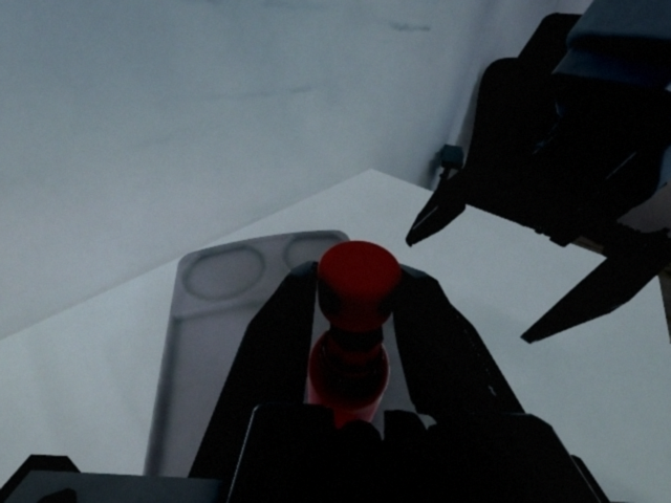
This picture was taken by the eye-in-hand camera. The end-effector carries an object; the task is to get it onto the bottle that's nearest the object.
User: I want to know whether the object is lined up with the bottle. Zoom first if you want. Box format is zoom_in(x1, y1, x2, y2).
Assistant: zoom_in(300, 250, 430, 380)
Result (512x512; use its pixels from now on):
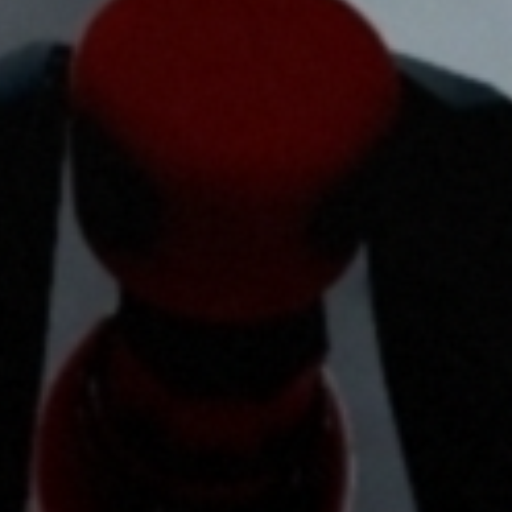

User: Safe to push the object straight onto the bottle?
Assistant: Not yet. Shift the object 0.002 m right and 0.002 m towards the camera. Then push it straight on.

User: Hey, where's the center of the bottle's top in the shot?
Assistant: (222, 299)

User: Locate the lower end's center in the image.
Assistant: (218, 192)

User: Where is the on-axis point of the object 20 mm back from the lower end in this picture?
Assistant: (237, 55)

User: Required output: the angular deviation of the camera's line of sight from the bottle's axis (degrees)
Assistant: 33.6°

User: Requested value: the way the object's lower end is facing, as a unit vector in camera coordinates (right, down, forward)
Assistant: [-0.04, 0.75, 0.66]

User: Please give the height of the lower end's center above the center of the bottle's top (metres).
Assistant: 0.016 m

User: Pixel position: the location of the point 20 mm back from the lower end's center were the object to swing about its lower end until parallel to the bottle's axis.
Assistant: (242, 53)

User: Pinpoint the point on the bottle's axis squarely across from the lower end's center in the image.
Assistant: (239, 212)

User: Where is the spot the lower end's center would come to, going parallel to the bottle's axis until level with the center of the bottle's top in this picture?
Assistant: (203, 280)

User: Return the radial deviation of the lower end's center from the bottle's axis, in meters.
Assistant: 0.003 m
